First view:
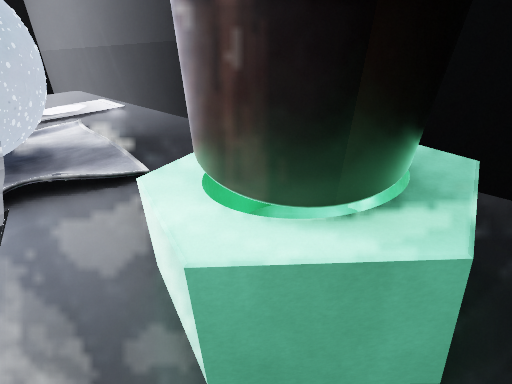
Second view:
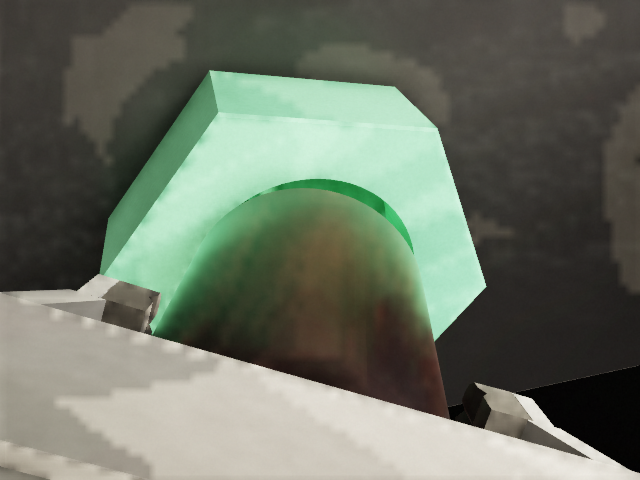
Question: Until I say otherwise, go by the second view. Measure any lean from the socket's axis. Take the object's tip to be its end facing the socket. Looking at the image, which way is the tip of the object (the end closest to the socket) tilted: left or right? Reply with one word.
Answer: right
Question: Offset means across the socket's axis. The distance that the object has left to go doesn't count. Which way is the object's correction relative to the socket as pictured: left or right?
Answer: Right
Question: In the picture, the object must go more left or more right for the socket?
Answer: More right
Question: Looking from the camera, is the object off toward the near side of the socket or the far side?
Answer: Near side
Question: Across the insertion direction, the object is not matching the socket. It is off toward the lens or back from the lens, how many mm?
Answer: Toward the lens, 4.7 mm.
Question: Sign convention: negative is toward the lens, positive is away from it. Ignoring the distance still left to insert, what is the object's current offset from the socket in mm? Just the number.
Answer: -4.7
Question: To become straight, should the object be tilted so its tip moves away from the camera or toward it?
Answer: It should be tilted so its tip moves toward the camera.
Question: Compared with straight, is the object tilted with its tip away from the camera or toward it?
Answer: It's tilted with its tip away from the camera.
